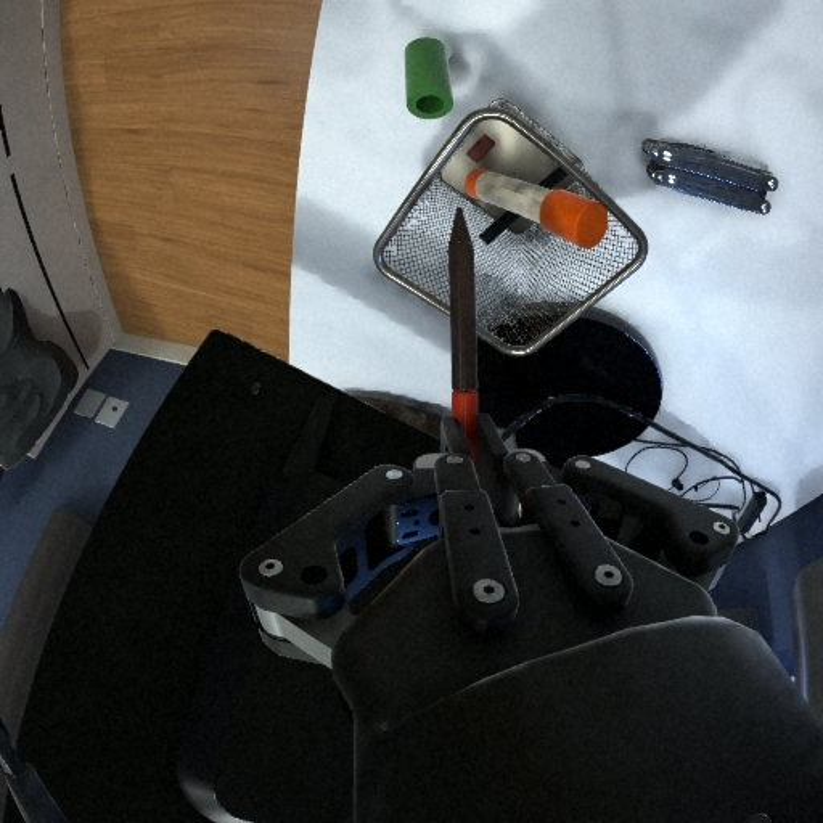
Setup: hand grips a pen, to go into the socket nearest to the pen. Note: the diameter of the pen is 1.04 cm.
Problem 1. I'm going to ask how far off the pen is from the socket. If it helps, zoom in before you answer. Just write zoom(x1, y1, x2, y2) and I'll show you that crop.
zoom(340, 70, 600, 330)
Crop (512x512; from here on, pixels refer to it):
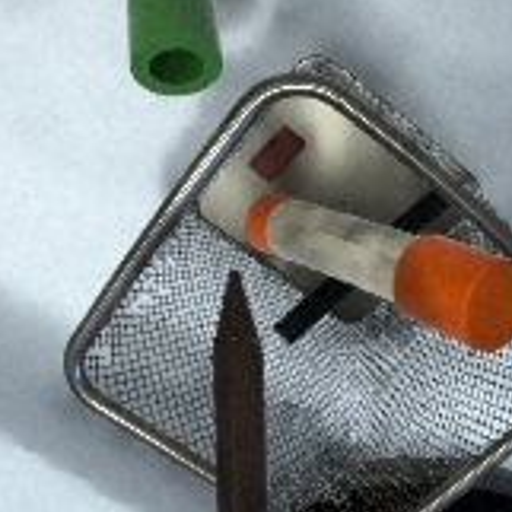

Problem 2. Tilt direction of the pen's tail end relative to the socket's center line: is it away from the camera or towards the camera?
Away

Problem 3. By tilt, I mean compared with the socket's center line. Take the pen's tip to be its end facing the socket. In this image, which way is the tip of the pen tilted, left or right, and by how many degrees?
Right, 2 degrees
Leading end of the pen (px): (233, 270)
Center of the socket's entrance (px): (176, 67)
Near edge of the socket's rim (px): (174, 48)
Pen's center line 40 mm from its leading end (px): (241, 459)
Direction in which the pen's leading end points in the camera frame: [-0.03, -0.99, -0.14]
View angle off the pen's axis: 71 degrees
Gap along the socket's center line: 62 mm
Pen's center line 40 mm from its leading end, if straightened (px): (247, 450)
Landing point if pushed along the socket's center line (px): (213, 65)
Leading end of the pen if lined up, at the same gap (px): (190, 272)
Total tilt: 12 degrees
